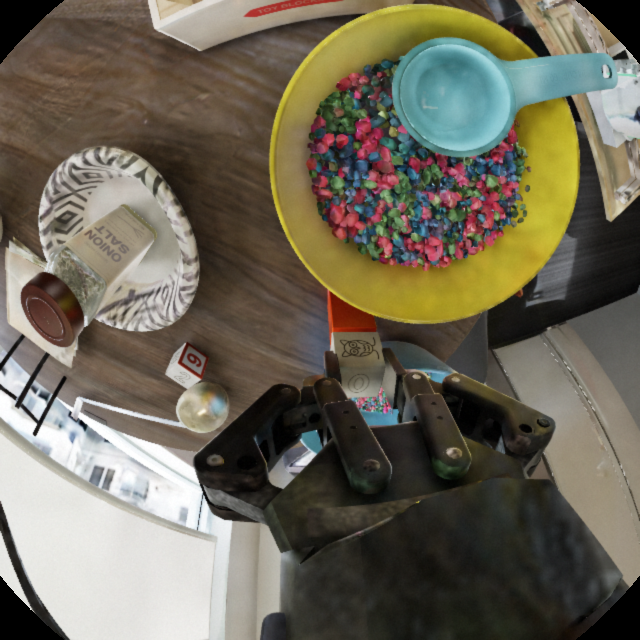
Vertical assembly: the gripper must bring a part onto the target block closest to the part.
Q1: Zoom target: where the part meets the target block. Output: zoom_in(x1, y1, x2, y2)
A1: zoom_in(300, 300, 410, 410)
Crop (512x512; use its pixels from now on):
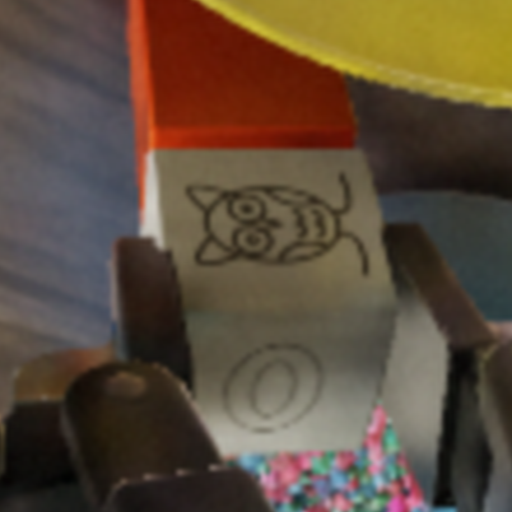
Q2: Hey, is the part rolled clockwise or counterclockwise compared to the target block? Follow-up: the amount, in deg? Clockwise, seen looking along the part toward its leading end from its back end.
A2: Clockwise, 2°
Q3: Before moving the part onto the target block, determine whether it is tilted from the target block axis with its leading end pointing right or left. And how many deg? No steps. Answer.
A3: Left, 1°
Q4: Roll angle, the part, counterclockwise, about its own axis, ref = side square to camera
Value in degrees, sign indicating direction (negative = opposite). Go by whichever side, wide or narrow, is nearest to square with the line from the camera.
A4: -13
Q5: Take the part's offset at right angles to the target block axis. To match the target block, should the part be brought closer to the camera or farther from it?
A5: Closer
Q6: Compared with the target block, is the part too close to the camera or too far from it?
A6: Too far
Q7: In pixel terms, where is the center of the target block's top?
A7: (247, 206)
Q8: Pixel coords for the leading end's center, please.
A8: (245, 224)
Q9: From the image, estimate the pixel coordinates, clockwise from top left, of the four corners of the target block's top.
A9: (149, 131), (360, 127), (334, 272), (143, 277)
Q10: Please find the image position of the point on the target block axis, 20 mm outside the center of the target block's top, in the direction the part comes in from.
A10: (264, 312)
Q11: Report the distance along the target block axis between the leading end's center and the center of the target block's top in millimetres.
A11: 1.7 mm
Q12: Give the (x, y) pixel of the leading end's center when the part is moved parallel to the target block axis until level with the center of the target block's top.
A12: (244, 215)
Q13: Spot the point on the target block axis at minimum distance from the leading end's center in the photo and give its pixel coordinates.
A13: (249, 214)
